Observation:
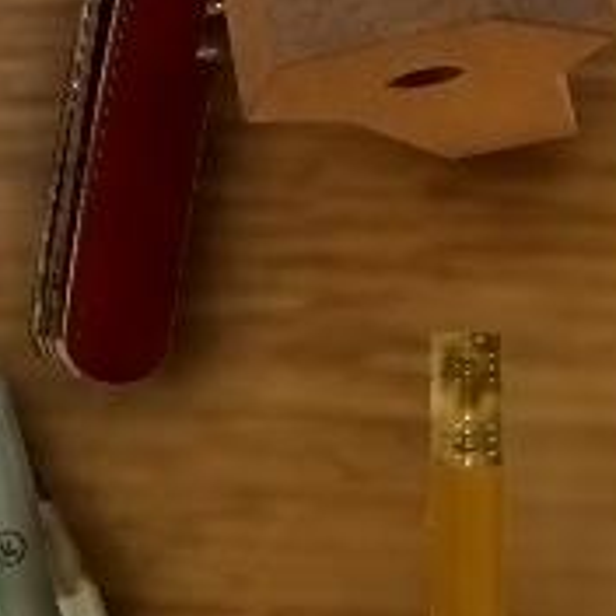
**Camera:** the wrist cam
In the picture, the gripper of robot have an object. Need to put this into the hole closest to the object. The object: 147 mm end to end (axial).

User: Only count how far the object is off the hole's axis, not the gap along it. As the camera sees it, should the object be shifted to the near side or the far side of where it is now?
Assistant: the far side

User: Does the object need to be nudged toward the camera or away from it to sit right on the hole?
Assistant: Away from it

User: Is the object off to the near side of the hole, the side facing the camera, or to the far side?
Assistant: near

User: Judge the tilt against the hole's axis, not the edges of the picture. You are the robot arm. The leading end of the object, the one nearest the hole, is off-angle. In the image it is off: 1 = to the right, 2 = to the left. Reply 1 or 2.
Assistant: 1
